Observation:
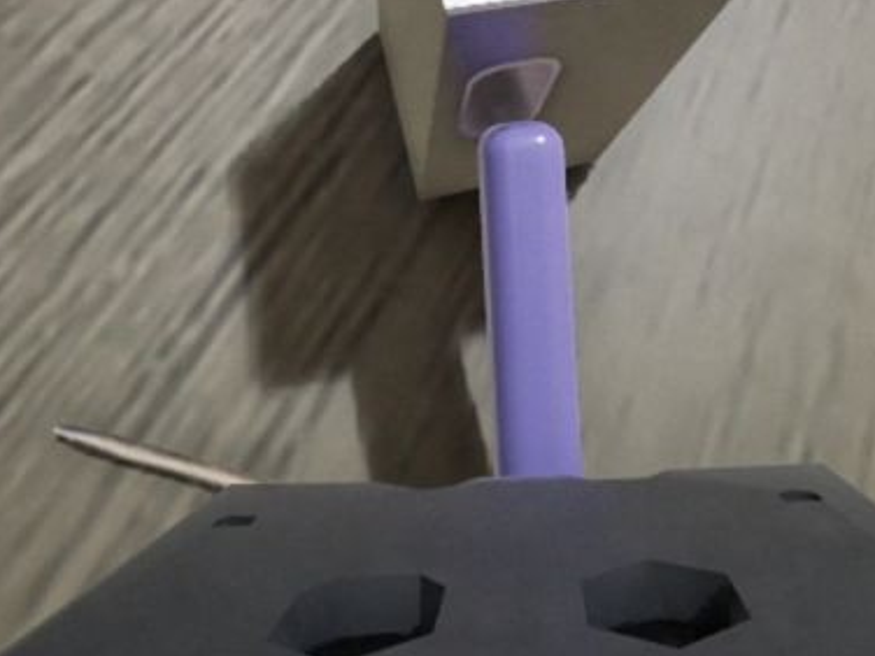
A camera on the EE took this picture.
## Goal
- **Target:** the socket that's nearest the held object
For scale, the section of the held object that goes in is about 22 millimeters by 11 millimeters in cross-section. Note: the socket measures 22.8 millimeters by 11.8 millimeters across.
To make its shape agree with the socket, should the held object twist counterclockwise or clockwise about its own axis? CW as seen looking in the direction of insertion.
clockwise

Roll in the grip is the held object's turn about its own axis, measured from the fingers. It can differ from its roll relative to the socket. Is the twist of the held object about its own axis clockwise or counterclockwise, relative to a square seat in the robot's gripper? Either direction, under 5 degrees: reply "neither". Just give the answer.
clockwise

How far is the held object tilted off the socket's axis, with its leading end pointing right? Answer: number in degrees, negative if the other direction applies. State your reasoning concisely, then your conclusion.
Leading end at [516, 122]
30 mm back along its center line: [527, 330]
If it were straight, that would be at [578, 330]
The difference has a component of 51.2 px left
At about 7.3 px/mm, that's 51.2 / 7.3 = 7.0 mm
Its rear end leans asin(7.0 / 30) = 13° that way, so its leading end points right
=> 13

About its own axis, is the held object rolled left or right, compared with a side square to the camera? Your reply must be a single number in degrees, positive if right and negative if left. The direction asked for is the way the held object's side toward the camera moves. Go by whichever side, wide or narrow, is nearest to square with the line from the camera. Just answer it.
6

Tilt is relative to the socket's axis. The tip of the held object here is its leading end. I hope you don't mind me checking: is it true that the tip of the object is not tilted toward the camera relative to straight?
No

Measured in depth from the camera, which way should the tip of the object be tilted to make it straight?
Away from the camera
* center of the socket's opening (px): [505, 101]
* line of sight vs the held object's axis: 89 degrees
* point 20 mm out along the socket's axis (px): [543, 230]
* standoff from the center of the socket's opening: 3.9 mm
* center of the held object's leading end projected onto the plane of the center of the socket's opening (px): [509, 98]
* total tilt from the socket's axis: 23 degrees
